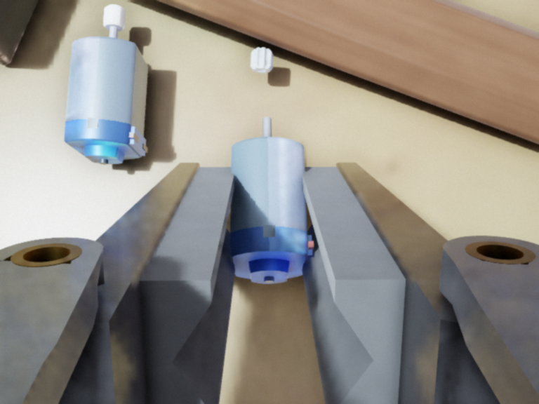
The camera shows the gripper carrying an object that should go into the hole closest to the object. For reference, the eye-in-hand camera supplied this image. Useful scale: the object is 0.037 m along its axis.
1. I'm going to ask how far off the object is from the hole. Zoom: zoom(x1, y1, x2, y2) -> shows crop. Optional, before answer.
zoom(120, 0, 440, 320)
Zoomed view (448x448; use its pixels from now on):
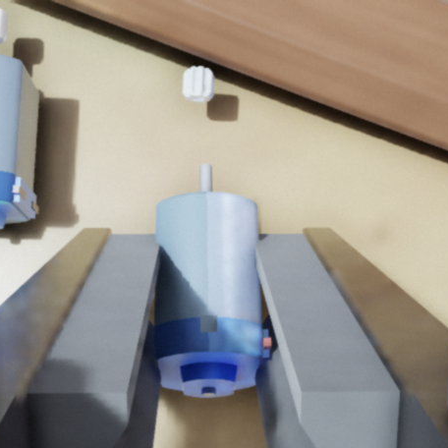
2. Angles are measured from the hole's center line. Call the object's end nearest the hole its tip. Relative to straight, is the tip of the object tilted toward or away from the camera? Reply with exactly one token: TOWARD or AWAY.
AWAY
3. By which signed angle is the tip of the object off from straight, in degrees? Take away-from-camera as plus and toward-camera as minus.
+15°
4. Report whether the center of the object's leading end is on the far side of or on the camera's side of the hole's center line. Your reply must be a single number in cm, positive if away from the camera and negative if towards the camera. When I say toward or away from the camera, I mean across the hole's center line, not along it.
-0.87
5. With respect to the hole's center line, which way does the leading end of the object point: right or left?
Left
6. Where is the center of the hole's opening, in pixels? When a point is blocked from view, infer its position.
(197, 98)
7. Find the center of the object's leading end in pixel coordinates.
(205, 165)
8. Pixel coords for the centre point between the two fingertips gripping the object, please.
(207, 299)
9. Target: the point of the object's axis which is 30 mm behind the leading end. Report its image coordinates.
(208, 348)
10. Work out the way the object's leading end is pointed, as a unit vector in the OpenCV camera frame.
[-0.01, -0.92, 0.40]
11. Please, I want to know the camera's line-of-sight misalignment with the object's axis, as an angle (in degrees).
58°
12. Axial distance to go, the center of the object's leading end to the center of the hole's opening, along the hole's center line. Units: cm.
1.42 cm
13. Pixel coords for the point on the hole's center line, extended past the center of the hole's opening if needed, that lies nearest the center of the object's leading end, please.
(193, 180)
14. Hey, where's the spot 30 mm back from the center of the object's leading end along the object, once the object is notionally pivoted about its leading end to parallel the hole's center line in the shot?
(195, 358)
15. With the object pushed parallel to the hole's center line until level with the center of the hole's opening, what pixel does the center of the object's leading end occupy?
(210, 79)
